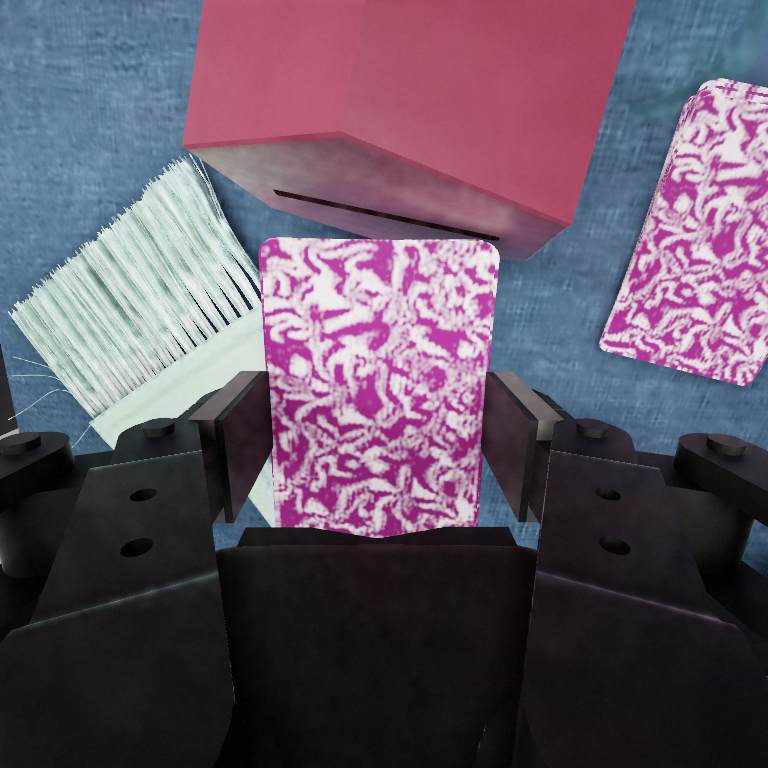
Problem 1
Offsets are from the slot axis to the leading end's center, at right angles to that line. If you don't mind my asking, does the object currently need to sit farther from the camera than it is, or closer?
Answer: farther

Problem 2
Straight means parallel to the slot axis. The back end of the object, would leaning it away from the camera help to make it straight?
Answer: No

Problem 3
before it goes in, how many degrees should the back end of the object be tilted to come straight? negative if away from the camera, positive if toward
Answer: +6°

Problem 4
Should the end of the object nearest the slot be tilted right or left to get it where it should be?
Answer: right

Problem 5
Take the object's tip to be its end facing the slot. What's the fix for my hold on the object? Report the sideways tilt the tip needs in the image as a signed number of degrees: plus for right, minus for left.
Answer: 13°

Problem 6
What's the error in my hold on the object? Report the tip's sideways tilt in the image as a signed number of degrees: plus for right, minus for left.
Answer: -13°
